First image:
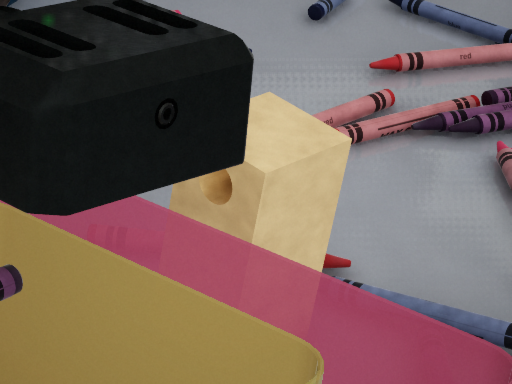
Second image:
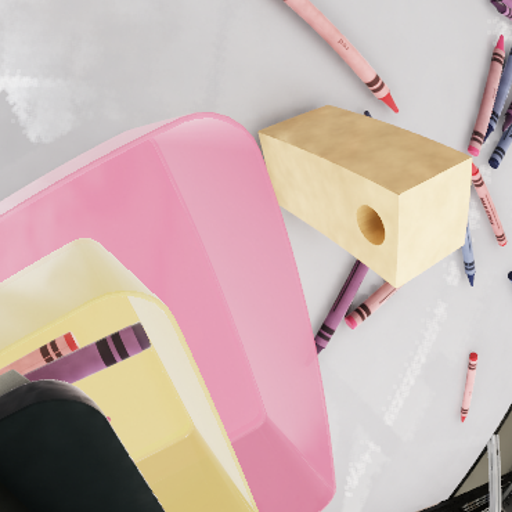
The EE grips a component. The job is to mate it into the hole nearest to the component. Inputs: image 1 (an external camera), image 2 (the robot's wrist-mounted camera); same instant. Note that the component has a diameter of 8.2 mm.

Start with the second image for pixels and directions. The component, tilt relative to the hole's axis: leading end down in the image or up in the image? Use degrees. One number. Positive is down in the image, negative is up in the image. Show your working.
Leading end at [146, 333]
30 mm back along its center line: [51, 377]
If it were straight, that would be at [52, 381]
The difference has a component of 4.2 px up in the image
At about 3.47 px/mm, that's 4.2 / 3.47 = 1.2 mm
Its tail end leans asin(1.2 / 30) = 2° that way, so its leading end points down in the image
So: 2

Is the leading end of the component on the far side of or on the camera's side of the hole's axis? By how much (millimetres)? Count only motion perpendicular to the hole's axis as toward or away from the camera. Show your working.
The second image: leading end at [146, 333], hole at [370, 225]
The first image: leading end at [14, 277], hole at [215, 182]
Let g be the gap along the axis, d the offset away from the second image's camera, and s the offset downward in the second image
s ≈ -2.1 mm
In the second image it looks 65.8 mm out along the axis: 0.82 g + 0.58 d + 0.01 s = 65.8
In the first image it looks 3.7 mm across the axis (down is positive): 1.0 d + 0.01 s = 3.7
Solving: g = 77.6 mm, d = 3.7 mm
So: 3.7 mm to the far side

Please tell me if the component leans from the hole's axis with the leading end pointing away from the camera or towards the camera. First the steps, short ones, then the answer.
Leading end at [146, 333]
30 mm back along its center line: [51, 377]
If it were straight, that would be at [52, 381]
The difference has a component of 0.6 px away from the camera
At about 0.78 px/mm, that's 0.6 / 0.78 = 0.8 mm
Its tail end leans asin(0.8 / 30) = 2° that way, so its leading end points towards the camera
So: towards

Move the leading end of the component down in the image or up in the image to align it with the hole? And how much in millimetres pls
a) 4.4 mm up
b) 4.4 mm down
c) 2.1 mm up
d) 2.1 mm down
d
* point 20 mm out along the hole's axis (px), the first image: [167, 201]
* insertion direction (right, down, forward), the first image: [0.66, -0.27, 0.70]
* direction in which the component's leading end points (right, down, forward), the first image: [0.68, -0.31, 0.66]
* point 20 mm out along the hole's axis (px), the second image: [323, 250]
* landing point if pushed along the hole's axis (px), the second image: [361, 222]
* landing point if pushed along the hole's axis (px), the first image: [215, 196]
